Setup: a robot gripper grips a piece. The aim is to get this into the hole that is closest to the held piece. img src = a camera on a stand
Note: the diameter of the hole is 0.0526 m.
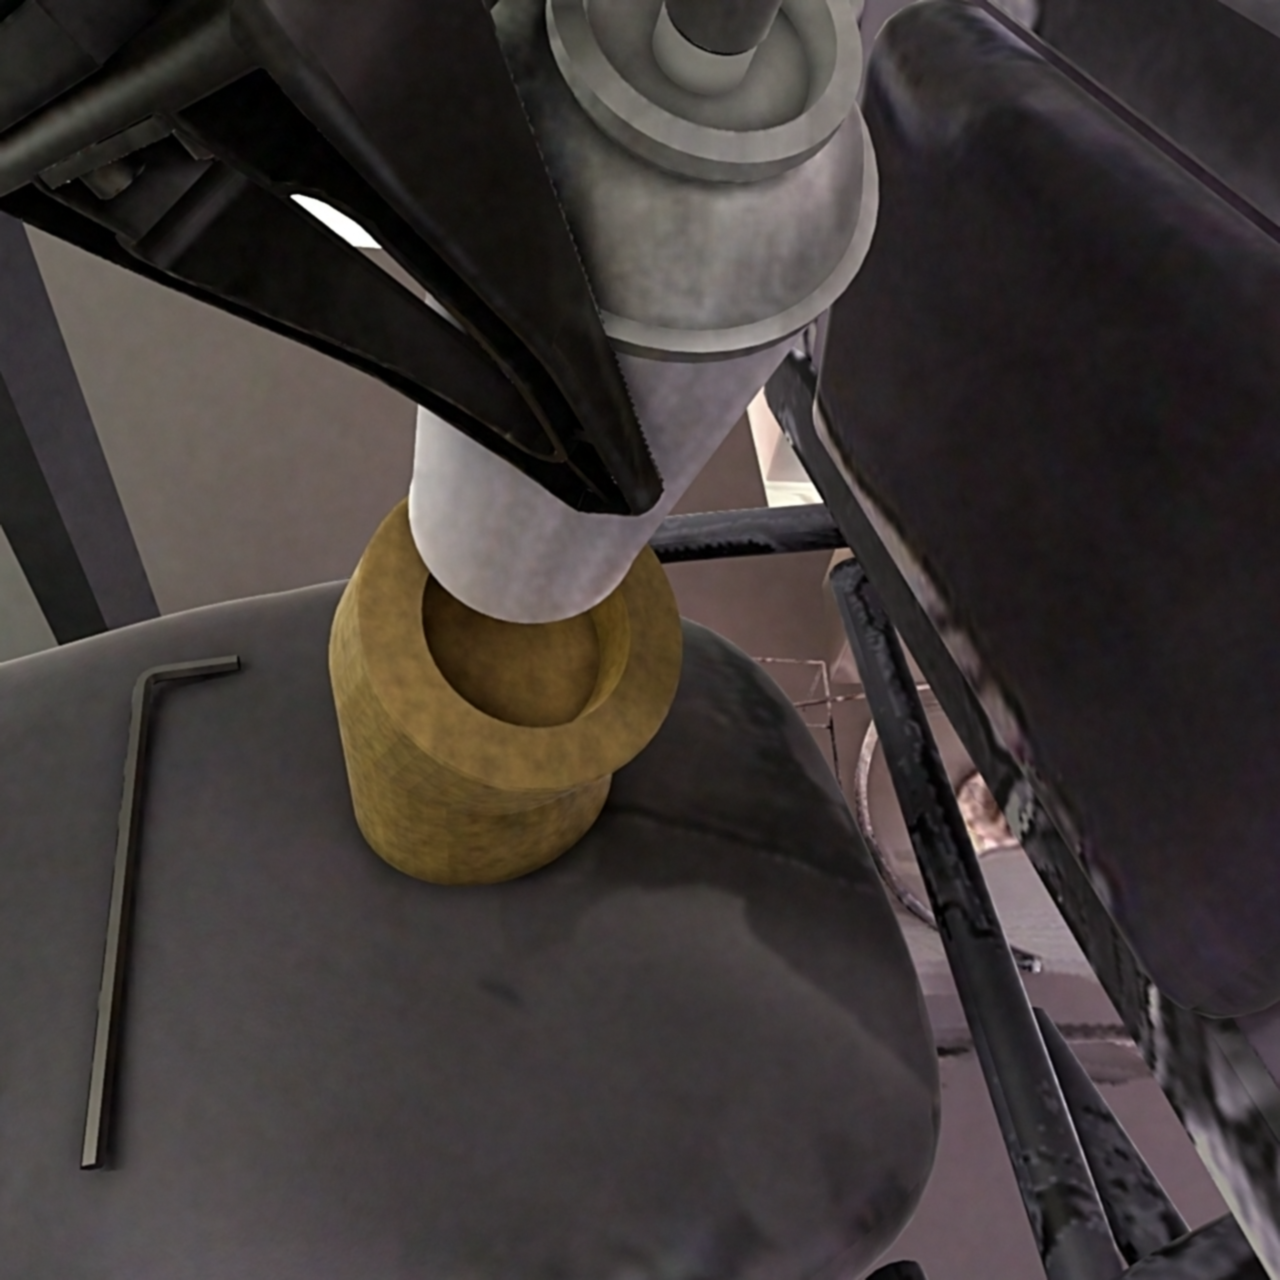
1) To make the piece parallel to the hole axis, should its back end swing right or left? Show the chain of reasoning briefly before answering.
Leading end at (527, 513)
50 mm back along its center line: (564, 413)
If it were straight, that would be at (616, 402)
The difference has a component of 51.0 px left
At about 5.3 px/mm, that's 51.0 / 5.3 = 9.6 mm
Its back end leans asin(9.6 / 50) = 11° that way, so its leading end points right
So: Right

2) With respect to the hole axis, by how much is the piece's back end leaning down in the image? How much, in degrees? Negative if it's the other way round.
5

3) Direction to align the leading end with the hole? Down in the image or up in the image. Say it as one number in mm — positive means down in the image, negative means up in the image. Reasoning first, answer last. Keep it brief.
Leading end at (527, 513), hole at (530, 620)
Gap along the axis ≈ 20.8 mm
Pushed straight in, it lands at (498, 548)
Its miss has a component of 66.3 px up in the image
Scale that way ≈ 3.84 px/mm
Offset = 66.3 / 3.84 = 17.3 mm
So: 17.3
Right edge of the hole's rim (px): (630, 635)
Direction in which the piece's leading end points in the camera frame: [-0.24, 0.24, 0.94]
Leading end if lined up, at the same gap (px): (561, 590)
